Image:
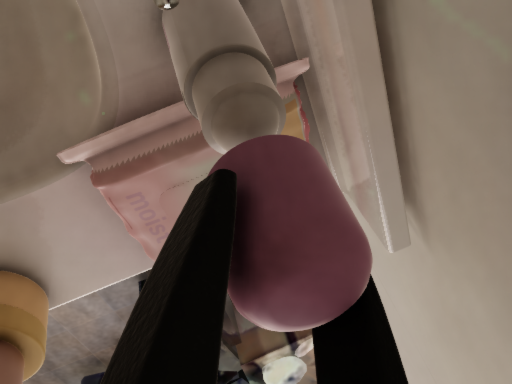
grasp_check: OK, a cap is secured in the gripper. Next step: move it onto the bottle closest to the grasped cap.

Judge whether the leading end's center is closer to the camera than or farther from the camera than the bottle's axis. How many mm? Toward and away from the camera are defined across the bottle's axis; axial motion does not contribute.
3.2 mm closer

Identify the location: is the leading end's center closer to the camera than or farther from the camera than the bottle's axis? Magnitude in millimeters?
3.2 mm closer

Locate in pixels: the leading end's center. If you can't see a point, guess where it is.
(265, 187)

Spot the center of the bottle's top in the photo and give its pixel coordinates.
(251, 139)

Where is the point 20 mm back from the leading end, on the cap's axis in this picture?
(285, 235)

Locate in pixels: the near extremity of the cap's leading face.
(246, 139)

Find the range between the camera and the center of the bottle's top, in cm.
17.4 cm

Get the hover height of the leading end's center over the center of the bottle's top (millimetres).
28.7

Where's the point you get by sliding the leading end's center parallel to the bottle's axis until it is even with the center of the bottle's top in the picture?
(244, 133)

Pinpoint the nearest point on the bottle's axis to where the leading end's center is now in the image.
(273, 193)
